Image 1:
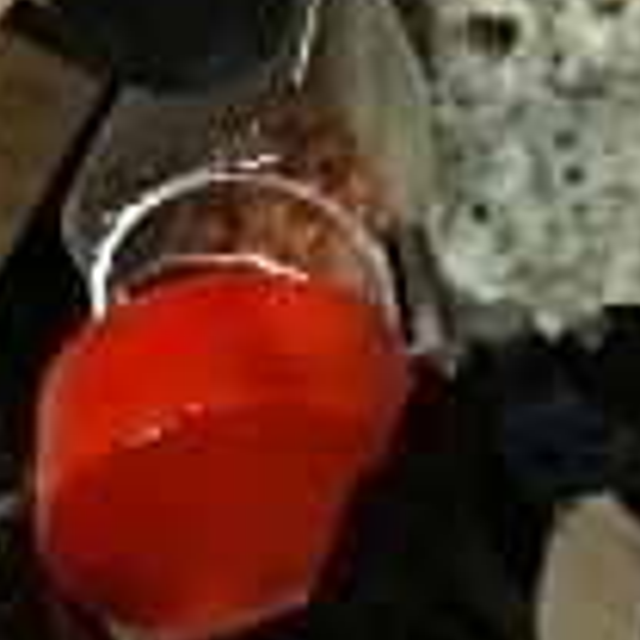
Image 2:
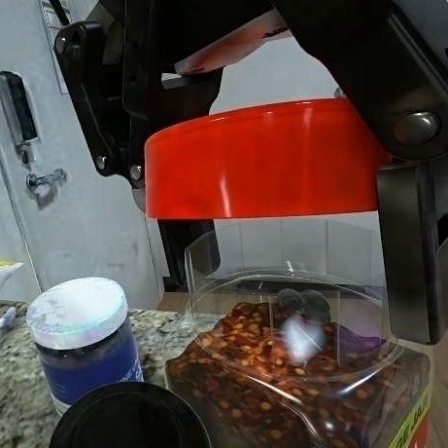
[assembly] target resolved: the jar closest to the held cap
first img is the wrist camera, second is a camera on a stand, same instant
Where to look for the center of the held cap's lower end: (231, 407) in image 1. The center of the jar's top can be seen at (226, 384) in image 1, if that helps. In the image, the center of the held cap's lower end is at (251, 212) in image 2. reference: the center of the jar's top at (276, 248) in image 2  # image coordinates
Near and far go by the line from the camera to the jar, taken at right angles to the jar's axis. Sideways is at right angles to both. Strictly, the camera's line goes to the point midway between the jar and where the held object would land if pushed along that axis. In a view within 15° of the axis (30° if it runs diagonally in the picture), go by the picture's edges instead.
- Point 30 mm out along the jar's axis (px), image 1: (197, 519)
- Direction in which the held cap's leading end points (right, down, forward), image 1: [-0.14, -0.65, 0.75]
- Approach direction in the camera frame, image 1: [0.08, -0.49, 0.87]
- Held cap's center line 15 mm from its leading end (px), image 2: (250, 157)
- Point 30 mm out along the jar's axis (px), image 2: (269, 140)
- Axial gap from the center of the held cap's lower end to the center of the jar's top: 11 mm
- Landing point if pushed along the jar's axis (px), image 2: (254, 250)
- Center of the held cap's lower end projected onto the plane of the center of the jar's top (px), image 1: (241, 361)
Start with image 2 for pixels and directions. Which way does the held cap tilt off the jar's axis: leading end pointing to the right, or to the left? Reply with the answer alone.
Left
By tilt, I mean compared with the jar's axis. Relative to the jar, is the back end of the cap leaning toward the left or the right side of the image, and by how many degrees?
Toward the right side, 3 degrees
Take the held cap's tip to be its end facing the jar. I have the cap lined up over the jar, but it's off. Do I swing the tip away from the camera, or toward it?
Away from the camera.
